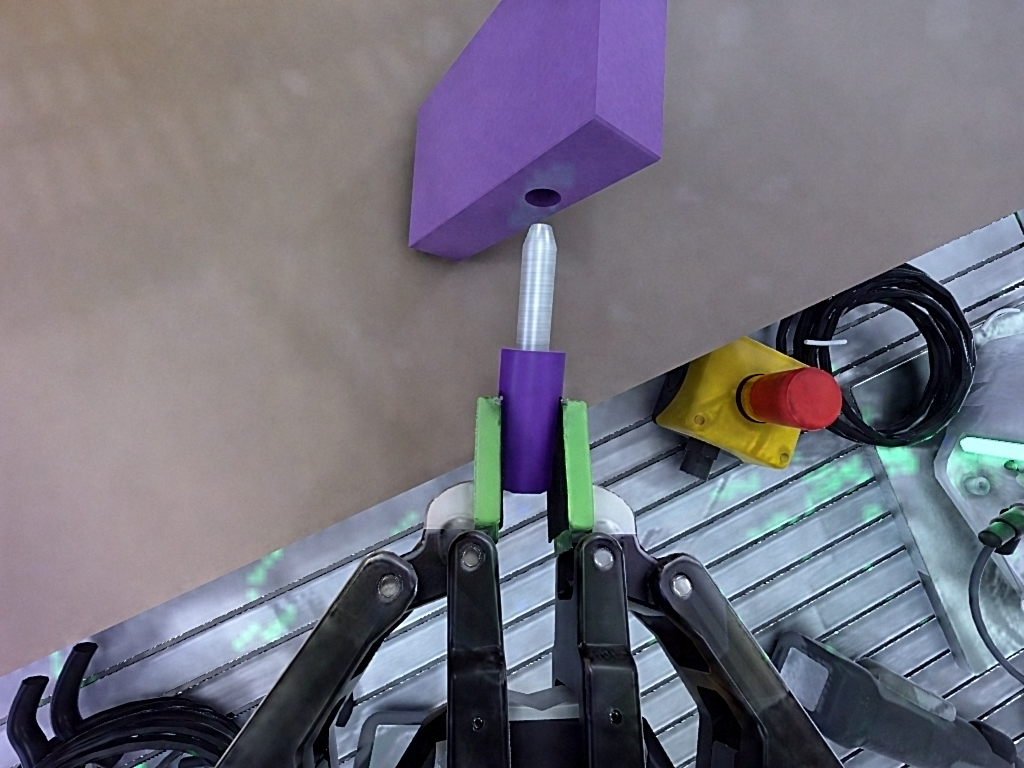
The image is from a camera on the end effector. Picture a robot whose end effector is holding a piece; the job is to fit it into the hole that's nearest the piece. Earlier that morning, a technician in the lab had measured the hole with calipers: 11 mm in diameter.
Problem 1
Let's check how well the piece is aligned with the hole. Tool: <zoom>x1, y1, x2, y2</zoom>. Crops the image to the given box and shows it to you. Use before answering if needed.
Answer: <zoom>440, 110, 670, 340</zoom>
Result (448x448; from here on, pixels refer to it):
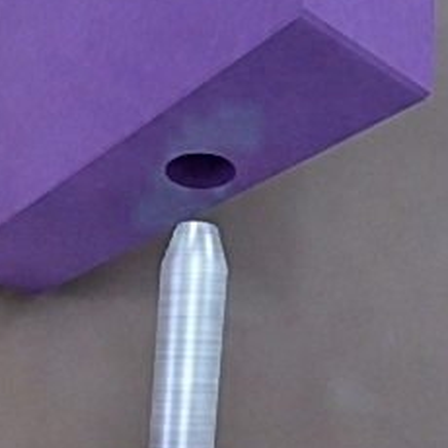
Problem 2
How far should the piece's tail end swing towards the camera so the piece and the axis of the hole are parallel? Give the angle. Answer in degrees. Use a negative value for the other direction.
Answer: +10
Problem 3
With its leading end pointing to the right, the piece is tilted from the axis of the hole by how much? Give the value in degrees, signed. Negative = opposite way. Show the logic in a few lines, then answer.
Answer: Leading end at (197, 226)
30 mm back along its center line: (182, 426)
If it were straight, that would be at (186, 423)
The difference has a component of 3.7 px to the left
At about 6.61 px/mm, that's 3.7 / 6.61 = 0.6 mm
Its tail end leans asin(0.6 / 30) = 1° that way, so its leading end points to the right
Answer: +1
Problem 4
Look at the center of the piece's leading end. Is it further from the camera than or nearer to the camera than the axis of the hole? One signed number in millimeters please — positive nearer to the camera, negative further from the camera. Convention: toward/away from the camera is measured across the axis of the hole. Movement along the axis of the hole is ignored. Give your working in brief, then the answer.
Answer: Leading end at (197, 226), hole at (200, 171)
Gap along the axis ≈ 9.7 mm
Pushed straight in, it lands at (200, 163)
Its miss has a component of 8.3 px nearer to the camera
Scale that way ≈ 3.34 px/mm
Offset = 8.3 / 3.34 = 2.5 mm
Answer: +2.5
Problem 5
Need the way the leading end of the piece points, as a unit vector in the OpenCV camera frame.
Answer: [0.07, -0.99, -0.11]
